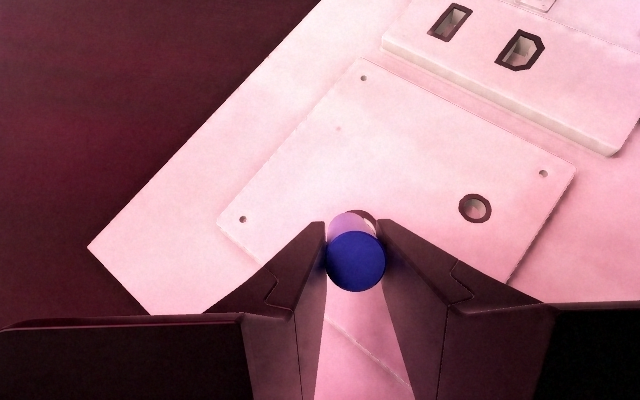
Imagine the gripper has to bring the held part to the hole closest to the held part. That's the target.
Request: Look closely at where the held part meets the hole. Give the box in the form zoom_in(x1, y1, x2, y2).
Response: zoom_in(230, 80, 460, 310)
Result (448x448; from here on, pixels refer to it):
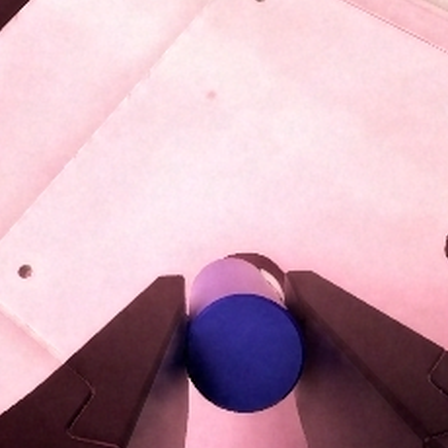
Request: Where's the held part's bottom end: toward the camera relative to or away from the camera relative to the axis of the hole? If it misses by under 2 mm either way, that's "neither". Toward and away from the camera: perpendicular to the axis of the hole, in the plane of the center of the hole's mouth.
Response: neither
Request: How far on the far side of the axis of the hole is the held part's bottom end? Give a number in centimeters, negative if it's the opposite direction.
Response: -0.02
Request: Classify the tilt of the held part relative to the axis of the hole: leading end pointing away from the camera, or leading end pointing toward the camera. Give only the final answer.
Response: Away
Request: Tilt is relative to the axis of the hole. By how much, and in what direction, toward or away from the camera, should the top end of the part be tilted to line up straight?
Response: 25° away from the camera
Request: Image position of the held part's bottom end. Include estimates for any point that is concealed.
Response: (229, 296)
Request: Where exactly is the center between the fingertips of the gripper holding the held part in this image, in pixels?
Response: (225, 304)
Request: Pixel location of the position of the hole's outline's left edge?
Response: (204, 311)
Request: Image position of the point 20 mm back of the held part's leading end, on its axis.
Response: (233, 313)
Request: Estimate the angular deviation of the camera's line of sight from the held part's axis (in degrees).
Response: 9
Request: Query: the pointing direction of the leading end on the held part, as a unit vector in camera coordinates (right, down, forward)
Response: [0.04, -0.06, 1.00]
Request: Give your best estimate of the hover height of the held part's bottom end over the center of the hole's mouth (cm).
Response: 0.74
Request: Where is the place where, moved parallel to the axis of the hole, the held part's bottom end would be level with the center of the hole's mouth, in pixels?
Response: (232, 306)
